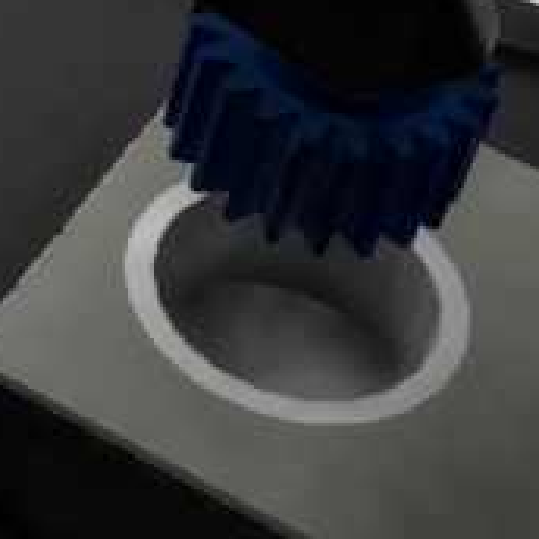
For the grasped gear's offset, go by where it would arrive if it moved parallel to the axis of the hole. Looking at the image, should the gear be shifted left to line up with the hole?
No
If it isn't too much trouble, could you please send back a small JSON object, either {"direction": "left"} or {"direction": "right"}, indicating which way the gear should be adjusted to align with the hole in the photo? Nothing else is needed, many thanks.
{"direction": "right"}
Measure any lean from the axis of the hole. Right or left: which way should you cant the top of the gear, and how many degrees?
Left, 2 degrees
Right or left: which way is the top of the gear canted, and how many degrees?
Right, 2 degrees
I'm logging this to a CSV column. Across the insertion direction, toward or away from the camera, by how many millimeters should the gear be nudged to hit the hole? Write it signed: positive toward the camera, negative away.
-5
